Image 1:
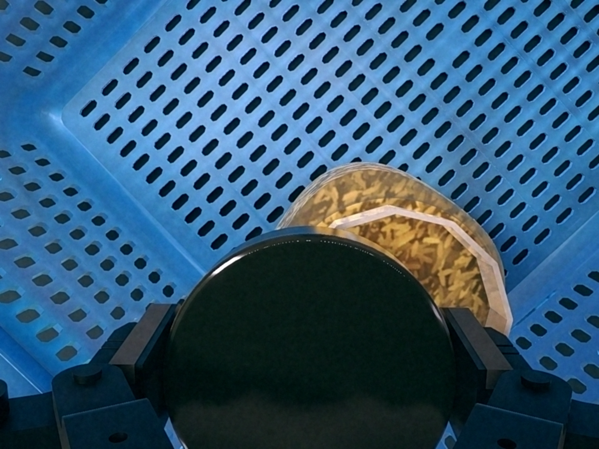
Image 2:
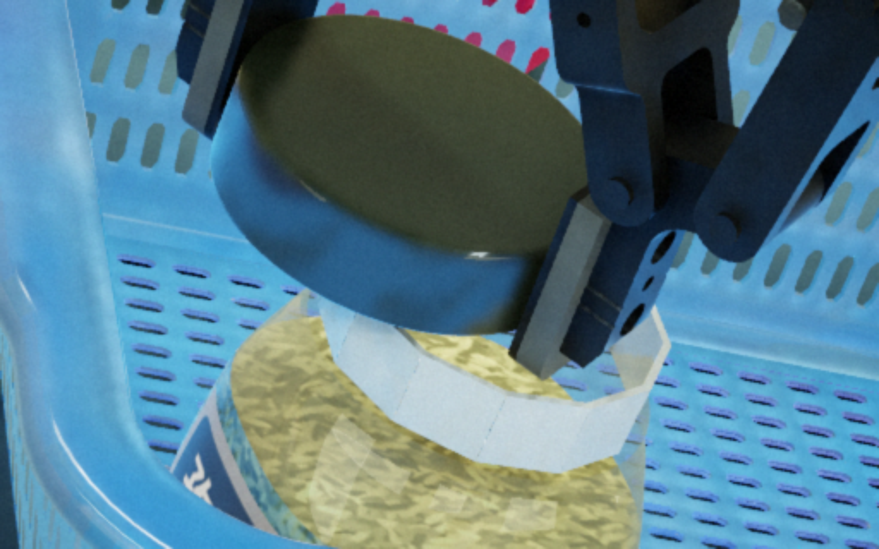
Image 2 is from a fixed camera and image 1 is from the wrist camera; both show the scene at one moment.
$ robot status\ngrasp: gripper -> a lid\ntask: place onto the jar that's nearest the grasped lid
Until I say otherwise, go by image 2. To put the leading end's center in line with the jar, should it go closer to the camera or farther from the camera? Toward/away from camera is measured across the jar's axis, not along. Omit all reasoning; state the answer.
Closer
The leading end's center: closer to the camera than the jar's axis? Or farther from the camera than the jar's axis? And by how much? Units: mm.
1.3 mm farther
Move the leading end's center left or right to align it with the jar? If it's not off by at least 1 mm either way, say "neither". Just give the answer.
Right
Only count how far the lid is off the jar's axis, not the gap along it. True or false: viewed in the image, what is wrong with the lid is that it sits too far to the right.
False
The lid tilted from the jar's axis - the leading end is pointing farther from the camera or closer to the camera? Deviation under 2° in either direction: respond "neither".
neither
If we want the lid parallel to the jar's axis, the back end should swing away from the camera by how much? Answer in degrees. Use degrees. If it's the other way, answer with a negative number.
1
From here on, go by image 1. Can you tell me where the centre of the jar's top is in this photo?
(397,323)
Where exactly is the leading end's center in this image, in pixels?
(308,355)
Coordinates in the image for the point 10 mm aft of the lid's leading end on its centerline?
(308,369)
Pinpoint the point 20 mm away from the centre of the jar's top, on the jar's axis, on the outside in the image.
(411,346)
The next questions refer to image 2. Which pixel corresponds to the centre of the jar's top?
(510,293)
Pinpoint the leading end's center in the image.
(392,212)
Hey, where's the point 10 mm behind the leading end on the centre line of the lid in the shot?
(412,165)
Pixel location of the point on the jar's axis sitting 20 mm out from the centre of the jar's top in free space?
(553,199)
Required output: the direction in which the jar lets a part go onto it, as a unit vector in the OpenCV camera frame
[-0.35, 0.77, 0.54]
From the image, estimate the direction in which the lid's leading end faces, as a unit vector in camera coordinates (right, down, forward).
[-0.34, 0.76, 0.55]
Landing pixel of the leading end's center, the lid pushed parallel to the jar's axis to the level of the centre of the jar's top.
(384,232)
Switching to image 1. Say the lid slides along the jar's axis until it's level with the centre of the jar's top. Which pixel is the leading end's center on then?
(308,349)
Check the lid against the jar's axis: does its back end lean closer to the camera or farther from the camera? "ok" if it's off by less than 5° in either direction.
ok
